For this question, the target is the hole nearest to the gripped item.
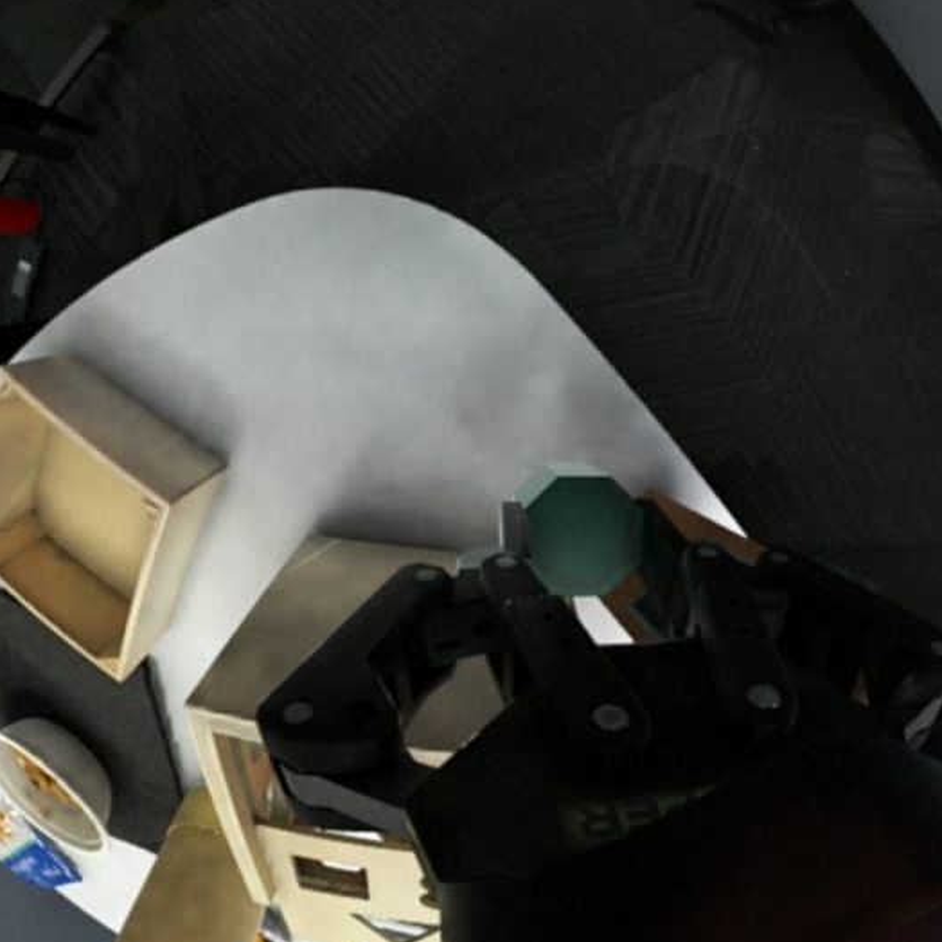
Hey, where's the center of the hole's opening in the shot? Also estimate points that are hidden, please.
[693, 592]
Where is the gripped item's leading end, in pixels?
[610, 560]
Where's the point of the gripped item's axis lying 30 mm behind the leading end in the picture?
[550, 499]
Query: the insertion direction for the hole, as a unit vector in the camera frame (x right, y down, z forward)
[0.61, 0.76, 0.23]
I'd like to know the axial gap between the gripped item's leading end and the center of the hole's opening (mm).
29.8 mm
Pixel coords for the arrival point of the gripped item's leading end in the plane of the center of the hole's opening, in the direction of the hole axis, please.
[654, 615]
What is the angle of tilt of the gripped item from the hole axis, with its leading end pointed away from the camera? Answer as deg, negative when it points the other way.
-7
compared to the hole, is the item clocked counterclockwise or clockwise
clockwise
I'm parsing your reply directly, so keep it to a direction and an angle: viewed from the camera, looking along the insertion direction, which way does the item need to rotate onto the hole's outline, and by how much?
counterclockwise 3°
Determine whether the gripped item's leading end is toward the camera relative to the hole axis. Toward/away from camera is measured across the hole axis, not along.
No
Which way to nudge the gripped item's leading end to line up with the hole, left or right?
Right
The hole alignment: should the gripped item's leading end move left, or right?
Right
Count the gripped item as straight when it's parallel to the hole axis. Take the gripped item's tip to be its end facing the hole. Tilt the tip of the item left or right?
Left
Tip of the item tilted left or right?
Right
